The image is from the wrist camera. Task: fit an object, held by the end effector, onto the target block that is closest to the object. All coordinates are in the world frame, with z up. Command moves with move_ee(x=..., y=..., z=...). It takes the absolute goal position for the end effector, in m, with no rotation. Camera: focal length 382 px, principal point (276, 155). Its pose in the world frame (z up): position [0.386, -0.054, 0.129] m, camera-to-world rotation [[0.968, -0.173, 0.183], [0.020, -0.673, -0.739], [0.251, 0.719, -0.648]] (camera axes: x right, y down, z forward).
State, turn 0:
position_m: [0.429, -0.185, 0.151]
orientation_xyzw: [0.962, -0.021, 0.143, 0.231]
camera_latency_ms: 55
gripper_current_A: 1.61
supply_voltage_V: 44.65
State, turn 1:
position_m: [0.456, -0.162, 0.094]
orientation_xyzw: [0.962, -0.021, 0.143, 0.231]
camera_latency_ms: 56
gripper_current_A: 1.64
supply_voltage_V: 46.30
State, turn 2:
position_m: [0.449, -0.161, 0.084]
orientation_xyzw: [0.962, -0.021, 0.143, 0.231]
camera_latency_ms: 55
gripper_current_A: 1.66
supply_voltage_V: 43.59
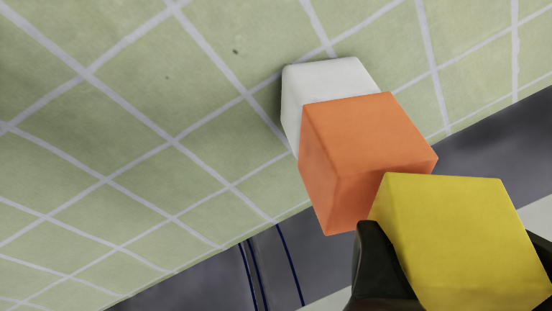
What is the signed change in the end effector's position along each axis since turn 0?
[0.020, 0.024, -0.067]
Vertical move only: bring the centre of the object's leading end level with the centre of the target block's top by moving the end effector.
move_ee(x=0.449, y=-0.161, z=0.075)
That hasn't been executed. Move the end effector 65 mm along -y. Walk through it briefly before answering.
Now at [0.449, -0.161, 0.084]
Move by [0.000, -0.065, 0.000]
x: 0.449 + 0.000 = 0.449
y: -0.161 - 0.065 = -0.226
z: 0.084 + 0.000 = 0.084
So: move_ee(x=0.449, y=-0.226, z=0.084)
